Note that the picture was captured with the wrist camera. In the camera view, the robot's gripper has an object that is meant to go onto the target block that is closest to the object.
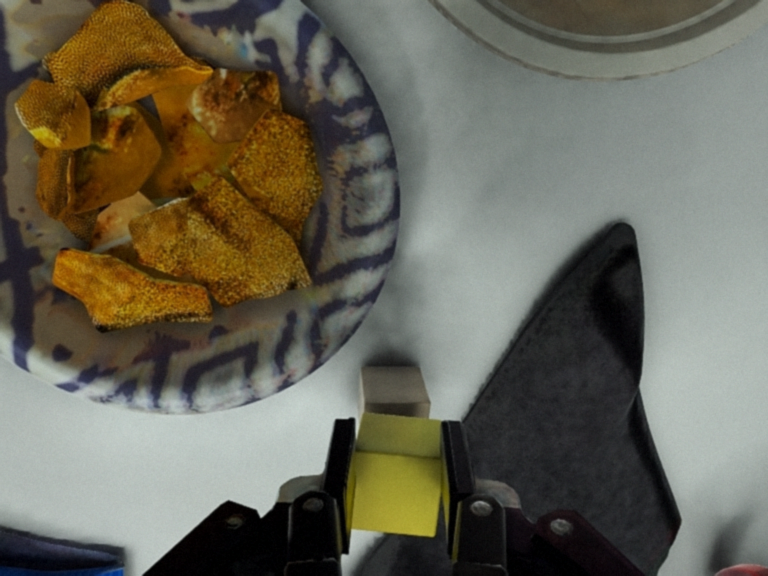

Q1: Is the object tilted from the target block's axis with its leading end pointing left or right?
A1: right
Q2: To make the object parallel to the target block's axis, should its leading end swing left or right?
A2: left
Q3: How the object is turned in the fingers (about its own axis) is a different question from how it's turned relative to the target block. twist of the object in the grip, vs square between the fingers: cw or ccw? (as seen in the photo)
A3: cw
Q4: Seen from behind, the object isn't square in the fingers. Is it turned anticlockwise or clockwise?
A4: clockwise
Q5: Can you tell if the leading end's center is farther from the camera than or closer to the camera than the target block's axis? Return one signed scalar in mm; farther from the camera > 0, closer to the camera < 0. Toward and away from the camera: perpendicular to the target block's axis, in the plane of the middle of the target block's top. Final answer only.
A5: -2.1
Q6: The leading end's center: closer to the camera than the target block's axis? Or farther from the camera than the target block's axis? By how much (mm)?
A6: 2.1 mm closer
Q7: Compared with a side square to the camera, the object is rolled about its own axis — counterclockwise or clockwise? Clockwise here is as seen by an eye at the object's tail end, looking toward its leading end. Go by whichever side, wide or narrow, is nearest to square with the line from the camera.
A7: clockwise
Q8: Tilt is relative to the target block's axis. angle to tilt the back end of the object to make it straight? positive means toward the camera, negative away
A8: -11°
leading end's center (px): [398, 451]
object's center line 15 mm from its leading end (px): [398, 472]
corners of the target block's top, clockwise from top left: [364, 402], [431, 402], [426, 447], [360, 448]
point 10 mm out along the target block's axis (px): [399, 440]
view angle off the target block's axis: 36°
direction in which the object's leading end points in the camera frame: [0.02, -0.23, 0.97]
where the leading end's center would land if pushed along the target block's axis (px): [391, 422]
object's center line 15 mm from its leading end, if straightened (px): [404, 478]
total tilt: 13°
